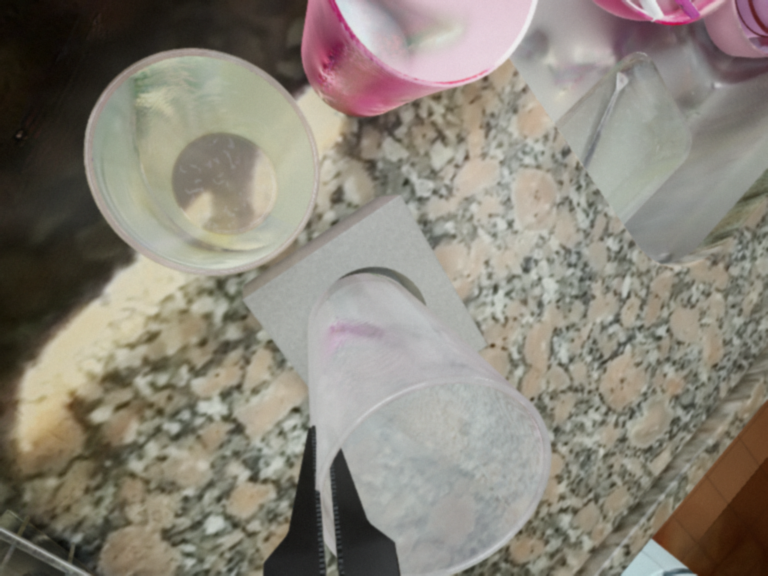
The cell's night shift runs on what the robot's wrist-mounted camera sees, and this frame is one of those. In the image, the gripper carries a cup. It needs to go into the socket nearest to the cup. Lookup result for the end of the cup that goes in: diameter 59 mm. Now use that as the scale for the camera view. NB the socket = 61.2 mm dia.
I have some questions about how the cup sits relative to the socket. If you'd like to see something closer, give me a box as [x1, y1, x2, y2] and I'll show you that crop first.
[190, 140, 530, 480]
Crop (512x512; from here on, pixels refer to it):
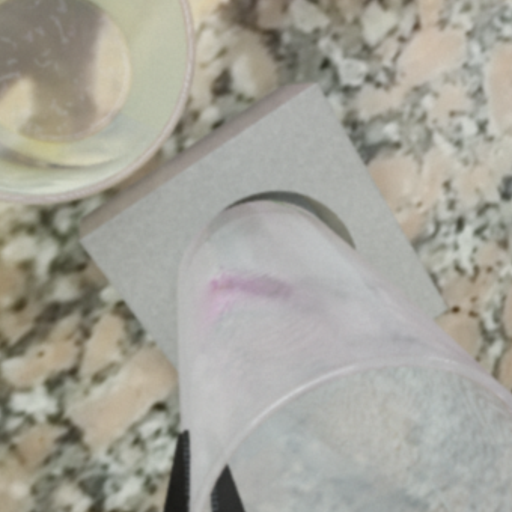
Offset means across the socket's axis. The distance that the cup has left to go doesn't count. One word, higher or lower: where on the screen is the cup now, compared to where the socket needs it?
higher
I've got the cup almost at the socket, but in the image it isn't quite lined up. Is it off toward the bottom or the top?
top
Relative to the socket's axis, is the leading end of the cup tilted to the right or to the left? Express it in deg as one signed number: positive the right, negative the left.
3
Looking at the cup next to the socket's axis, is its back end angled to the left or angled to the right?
Left
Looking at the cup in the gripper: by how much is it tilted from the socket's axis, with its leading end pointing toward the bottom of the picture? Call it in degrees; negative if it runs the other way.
-9
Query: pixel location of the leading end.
(260, 278)
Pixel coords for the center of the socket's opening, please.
(275, 280)
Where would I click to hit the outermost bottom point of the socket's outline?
(276, 365)
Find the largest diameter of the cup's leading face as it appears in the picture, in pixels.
165
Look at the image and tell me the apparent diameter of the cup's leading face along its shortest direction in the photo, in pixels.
148
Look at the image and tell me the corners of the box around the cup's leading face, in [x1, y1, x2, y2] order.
[177, 199, 339, 351]
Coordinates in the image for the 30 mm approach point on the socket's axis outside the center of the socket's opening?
(301, 303)
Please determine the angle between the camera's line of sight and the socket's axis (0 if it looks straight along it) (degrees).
21
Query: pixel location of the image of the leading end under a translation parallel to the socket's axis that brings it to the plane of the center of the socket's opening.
(256, 274)
